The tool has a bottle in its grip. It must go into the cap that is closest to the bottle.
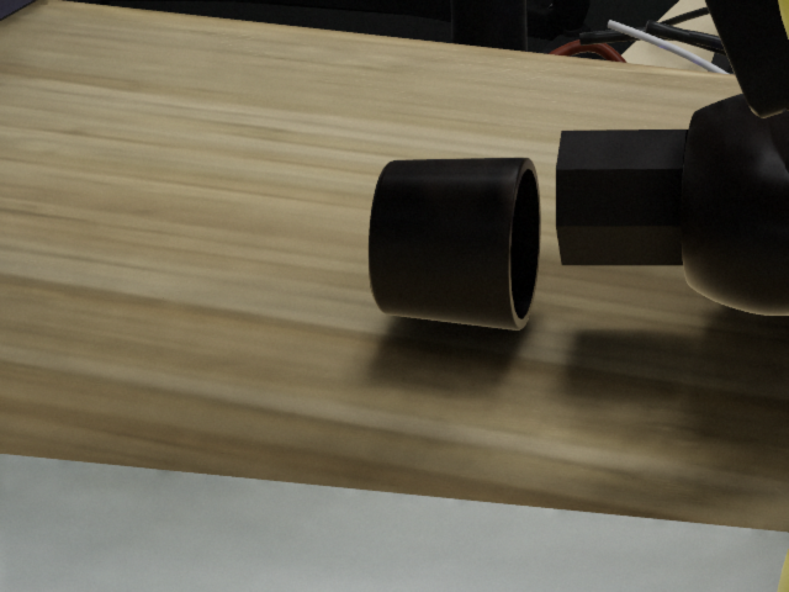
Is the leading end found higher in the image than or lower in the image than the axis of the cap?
higher
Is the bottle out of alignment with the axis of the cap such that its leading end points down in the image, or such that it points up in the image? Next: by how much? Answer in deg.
2.9° down
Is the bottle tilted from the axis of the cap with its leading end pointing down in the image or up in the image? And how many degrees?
2.9° down
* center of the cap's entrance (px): x=525, y=244
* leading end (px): x=565, y=198
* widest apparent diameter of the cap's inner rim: 151 px
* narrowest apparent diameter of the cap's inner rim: 28 px
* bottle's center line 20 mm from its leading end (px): x=676, y=197
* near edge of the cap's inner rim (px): x=510, y=244
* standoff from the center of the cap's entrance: 7.0 mm
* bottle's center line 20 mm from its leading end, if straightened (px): x=675, y=203
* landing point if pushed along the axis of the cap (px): x=527, y=196
